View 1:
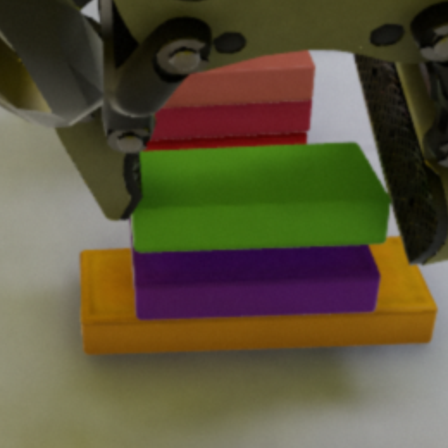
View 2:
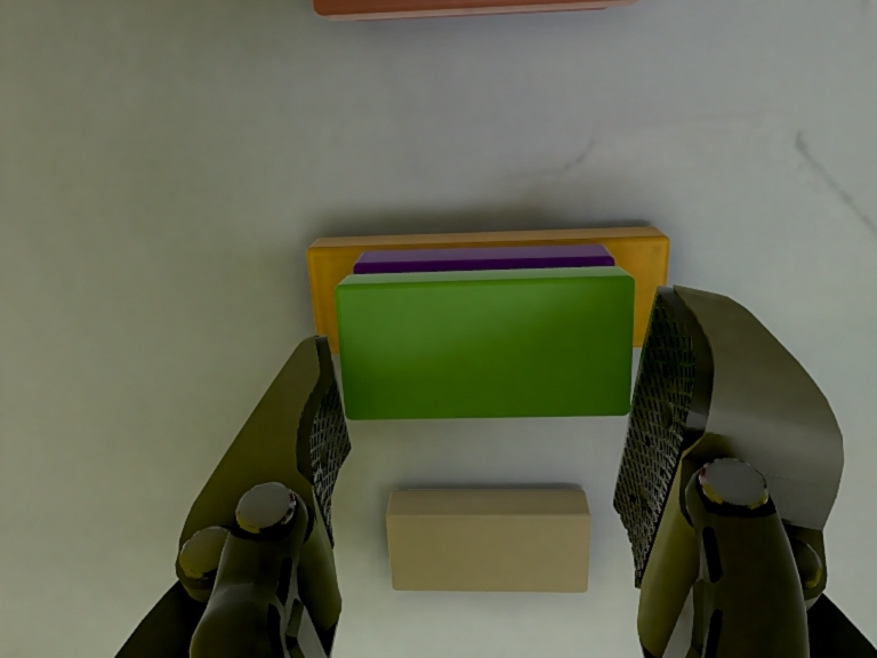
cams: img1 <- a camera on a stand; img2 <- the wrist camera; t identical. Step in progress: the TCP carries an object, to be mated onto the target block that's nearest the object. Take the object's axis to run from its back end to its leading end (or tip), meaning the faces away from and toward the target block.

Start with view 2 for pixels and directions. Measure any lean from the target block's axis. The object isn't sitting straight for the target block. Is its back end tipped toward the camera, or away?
Toward
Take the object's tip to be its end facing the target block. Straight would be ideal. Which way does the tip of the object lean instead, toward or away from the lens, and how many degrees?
Away from the lens, 6°
